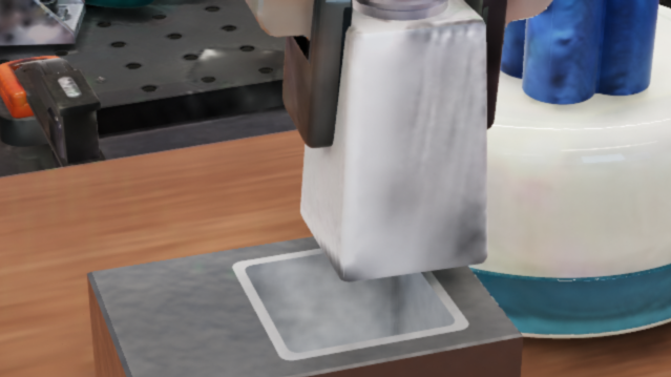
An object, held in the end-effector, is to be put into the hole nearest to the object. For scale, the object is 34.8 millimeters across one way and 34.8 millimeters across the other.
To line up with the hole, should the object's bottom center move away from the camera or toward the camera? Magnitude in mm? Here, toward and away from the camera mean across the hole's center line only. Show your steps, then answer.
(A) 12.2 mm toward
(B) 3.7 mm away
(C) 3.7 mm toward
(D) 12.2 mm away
Bottom at [391, 239], hole at [347, 294]
Gap along the axis ≈ 7.4 mm
Pushed straight in, it lands at [391, 267]
Its miss has a component of 27.8 px away from the camera
Scale that way ≈ 2.28 px/mm
Offset = 27.8 / 2.28 = 12.2 mm
Answer: A
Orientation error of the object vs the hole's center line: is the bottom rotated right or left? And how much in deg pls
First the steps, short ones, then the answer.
Bottom at [391, 239]
50 mm back along its center line: [398, 34]
If it were straight, that would be at [396, 36]
The difference has a component of 1.8 px right
At about 4.67 px/mm, that's 1.8 / 4.67 = 0.4 mm
Its rear end leans asin(0.4 / 50) = 0° that way
Answer: 0 degrees
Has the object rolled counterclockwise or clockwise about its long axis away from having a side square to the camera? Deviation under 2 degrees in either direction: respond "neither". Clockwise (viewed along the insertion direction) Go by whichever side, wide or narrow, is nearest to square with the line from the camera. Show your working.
Across its bottom, its midline runs from [319, 249] to [462, 230]
Square to the camera, that would run from [316, 237] to [467, 241]
So it's rolled about 19° counterclockwise
Answer: Counterclockwise
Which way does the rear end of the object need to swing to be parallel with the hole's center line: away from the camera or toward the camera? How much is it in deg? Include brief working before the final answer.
If it were straight, the object would be seen about 60° from end-on
It's seen about 62° from end-on
Its rear end leans 62 - 60 = 2° away from the camera, so its bottom points toward the camera
Answer: Toward, 2 degrees
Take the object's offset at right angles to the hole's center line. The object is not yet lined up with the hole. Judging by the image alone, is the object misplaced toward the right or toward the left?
Toward the right
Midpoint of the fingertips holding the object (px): [386, 118]
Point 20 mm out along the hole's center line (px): [347, 216]
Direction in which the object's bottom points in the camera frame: [-0.02, 0.88, 0.47]
